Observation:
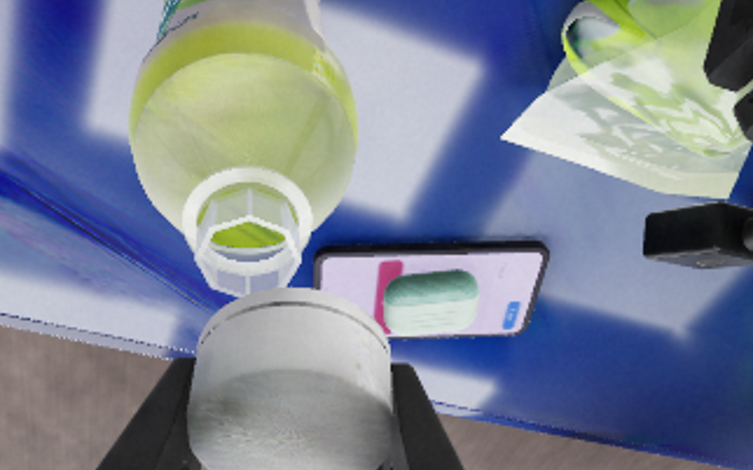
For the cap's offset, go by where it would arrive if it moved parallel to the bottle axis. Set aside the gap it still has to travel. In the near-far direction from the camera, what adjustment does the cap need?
Move it farther from the camera.

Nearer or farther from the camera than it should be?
nearer

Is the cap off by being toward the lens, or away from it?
Toward the lens, 19 mm.

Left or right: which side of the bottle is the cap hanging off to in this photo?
right

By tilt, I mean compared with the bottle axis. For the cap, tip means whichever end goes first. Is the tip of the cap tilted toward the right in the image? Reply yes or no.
yes

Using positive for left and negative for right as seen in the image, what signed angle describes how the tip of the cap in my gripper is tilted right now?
-5°

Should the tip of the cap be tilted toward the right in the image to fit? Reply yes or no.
no
